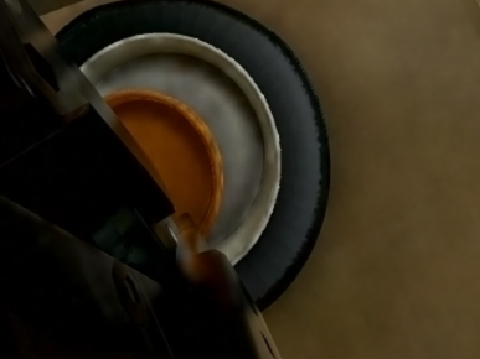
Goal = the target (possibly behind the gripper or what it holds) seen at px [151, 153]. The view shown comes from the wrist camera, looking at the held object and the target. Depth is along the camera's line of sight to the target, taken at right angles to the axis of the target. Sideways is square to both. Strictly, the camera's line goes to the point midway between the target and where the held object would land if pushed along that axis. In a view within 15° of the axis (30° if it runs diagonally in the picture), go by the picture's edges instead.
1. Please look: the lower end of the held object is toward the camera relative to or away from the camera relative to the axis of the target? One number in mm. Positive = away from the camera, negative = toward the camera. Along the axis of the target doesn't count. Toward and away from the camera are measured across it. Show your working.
Leading end at (144, 172), target at (151, 153)
Gap along the axis ≈ 4.6 mm
Pushed straight in, it lands at (148, 170)
Its miss has a component of 9.5 px away from the camera
Scale that way ≈ 2.51 px/mm
Offset = 9.5 / 2.51 = 3.8 mm
Final answer: 3.8

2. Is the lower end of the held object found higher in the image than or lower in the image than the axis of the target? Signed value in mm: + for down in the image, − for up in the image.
5.2
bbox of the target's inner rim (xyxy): [48, 38, 273, 279]
